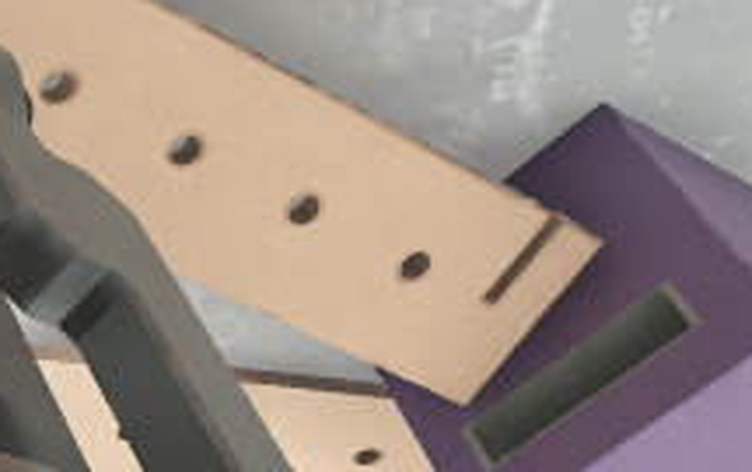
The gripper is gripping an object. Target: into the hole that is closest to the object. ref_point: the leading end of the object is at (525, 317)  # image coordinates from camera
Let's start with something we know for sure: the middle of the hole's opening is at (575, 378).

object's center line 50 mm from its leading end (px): (302, 207)
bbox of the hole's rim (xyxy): [468, 287, 692, 465]
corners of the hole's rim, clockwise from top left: (468, 425), (660, 287), (692, 326), (493, 465)
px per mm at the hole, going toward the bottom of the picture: 6.8
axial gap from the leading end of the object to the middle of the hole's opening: 4 mm
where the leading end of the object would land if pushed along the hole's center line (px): (541, 325)
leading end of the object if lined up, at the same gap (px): (559, 370)
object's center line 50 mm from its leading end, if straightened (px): (300, 209)
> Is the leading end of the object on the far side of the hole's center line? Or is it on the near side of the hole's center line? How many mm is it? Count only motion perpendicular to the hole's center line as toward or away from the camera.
far side, 7 mm
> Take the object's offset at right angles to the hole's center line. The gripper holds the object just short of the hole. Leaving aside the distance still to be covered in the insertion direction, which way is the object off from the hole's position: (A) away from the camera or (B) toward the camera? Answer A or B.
A
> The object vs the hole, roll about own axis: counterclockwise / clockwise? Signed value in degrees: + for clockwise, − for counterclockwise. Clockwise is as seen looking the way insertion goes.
-12
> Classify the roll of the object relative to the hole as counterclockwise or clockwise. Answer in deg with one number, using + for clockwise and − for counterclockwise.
-12
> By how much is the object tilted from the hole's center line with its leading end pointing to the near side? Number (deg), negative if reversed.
0
